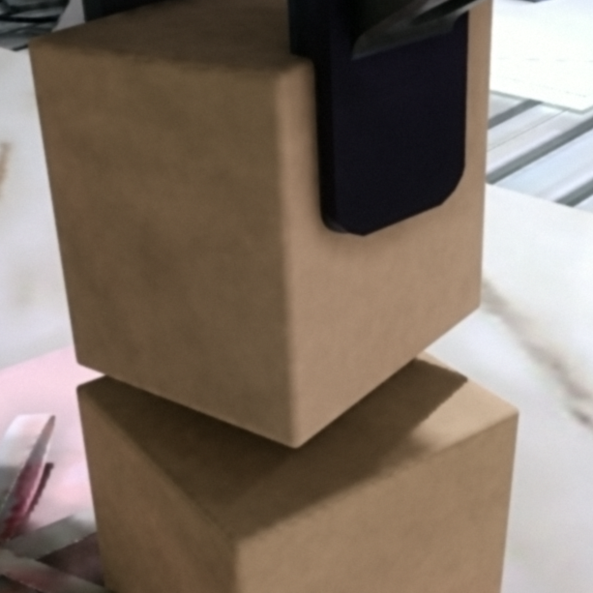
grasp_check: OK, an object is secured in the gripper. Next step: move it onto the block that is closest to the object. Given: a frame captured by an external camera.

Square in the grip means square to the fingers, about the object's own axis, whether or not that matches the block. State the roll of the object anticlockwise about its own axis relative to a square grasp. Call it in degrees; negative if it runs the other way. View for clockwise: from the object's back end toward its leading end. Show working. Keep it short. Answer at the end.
Across its leading end, its midline runs from (182, 304) to (399, 373)
Square in the fingers, that would run from (203, 294) to (378, 385)
So it's rolled about 13° anticlockwise
=> +13
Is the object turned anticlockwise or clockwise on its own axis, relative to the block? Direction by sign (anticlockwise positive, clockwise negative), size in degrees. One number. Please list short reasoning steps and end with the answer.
Across its leading end, its midline runs from (182, 304) to (399, 373)
Matched to the block, that would run from (211, 292) to (369, 389)
So it's rolled about 17° anticlockwise
=> +17
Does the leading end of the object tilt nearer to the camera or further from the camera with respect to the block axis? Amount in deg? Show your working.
If it were straight, the object would be seen about 59° from end-on
It's seen about 62° from end-on
Its back end leans 62 - 59 = 3° further from the camera, so its leading end points nearer to the camera
=> 3° nearer
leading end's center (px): (282, 336)
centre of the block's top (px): (290, 395)
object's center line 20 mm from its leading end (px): (276, 214)
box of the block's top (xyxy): [71, 288, 525, 547]
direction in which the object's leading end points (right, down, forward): [0.07, 0.88, 0.46]
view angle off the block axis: 56°
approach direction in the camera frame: [0.05, 0.86, 0.51]
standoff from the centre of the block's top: 11.0 mm
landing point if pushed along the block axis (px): (284, 396)
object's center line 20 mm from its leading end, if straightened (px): (279, 216)
